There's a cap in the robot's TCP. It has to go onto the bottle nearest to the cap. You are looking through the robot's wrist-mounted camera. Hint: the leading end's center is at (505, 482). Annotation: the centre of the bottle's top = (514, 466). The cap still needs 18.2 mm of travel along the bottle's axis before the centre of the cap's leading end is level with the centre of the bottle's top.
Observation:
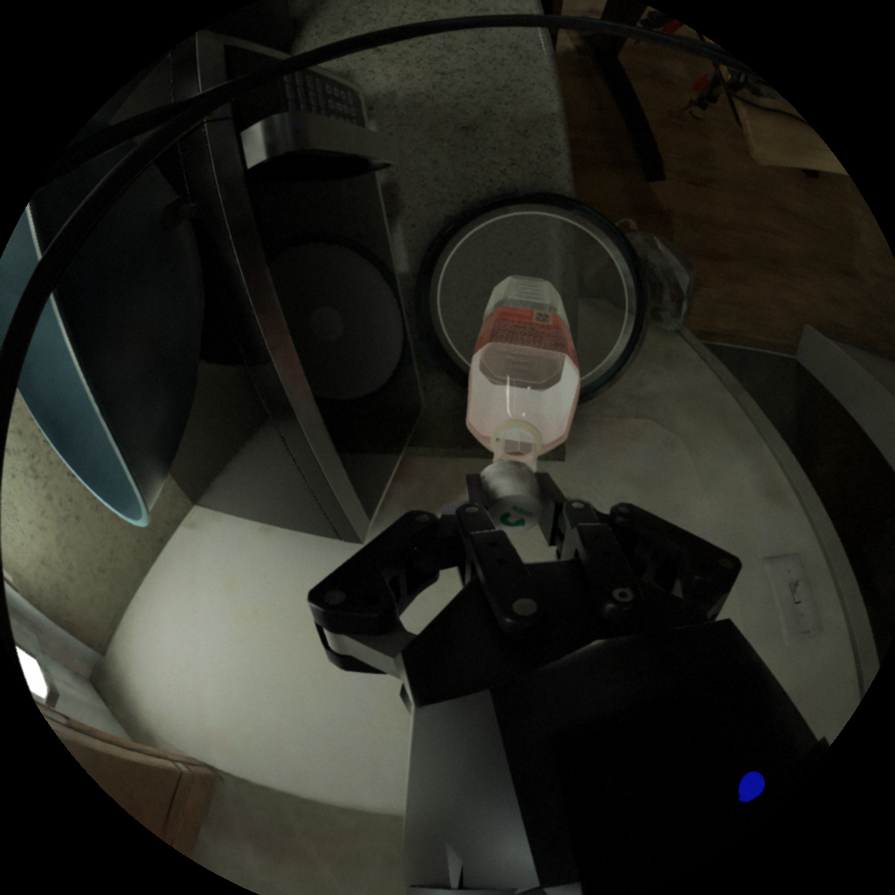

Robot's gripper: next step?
Swing the cap's tail end 13° left and 4° away from the camera, pivoting on its leading end. Shift the cap 4.2 mm right and 4.9 mm away from the camera. Then guide it straight on.
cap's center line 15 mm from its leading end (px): (509, 503)
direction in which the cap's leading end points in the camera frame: [-0.01, -0.61, 0.79]
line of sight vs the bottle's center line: 44°
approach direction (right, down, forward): [0.21, -0.65, 0.73]
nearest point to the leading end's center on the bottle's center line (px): (512, 489)
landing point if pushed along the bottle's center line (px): (508, 458)
